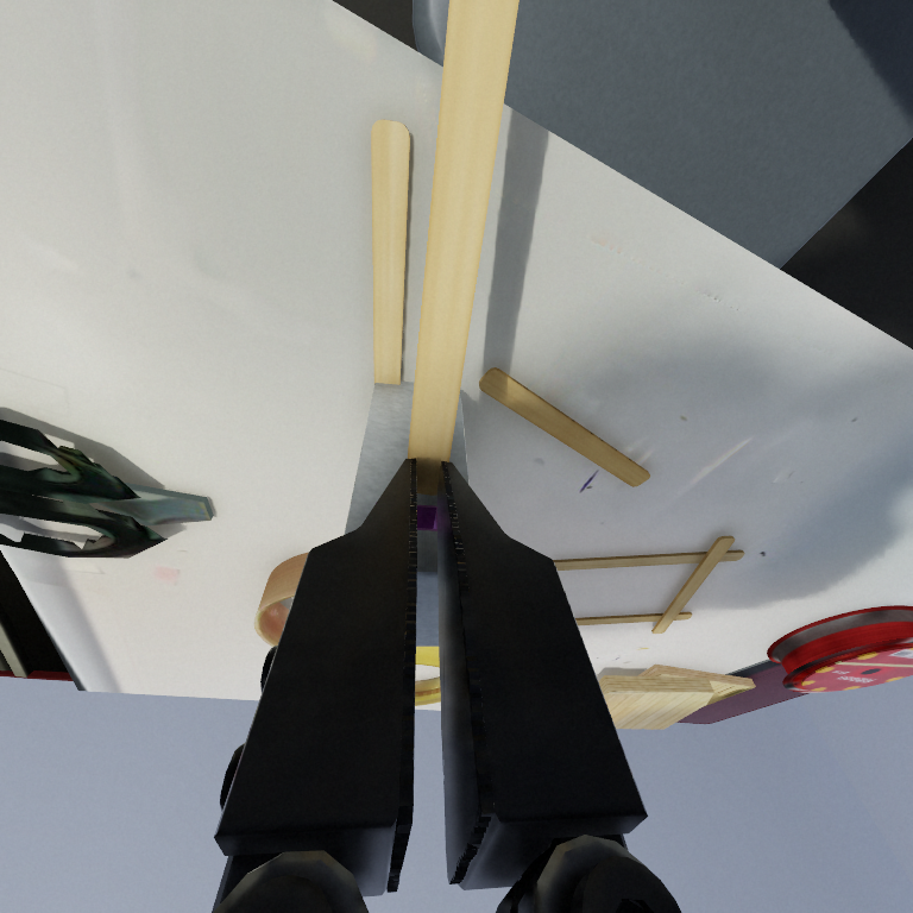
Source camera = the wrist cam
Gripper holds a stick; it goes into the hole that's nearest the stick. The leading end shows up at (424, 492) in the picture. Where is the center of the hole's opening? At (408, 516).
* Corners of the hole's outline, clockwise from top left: (380, 504), (436, 507), (436, 528), (378, 526)
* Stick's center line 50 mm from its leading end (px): (456, 227)
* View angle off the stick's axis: 56°
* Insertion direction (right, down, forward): [-0.13, 0.73, 0.67]
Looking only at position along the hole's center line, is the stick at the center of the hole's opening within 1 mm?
No
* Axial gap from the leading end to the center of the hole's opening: 9 mm
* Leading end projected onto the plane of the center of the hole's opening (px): (421, 518)
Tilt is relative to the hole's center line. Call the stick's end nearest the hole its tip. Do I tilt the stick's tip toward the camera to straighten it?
No.
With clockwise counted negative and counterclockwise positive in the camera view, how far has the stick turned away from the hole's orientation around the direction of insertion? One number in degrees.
-7°
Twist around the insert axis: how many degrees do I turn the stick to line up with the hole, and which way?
7°, counterclockwise
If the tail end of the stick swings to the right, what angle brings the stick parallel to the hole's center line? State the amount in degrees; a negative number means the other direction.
-1
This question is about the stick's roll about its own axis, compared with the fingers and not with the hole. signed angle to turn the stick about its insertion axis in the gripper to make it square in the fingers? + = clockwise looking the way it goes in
-7°
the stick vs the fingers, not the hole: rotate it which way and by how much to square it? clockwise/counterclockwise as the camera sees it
counterclockwise, 7°
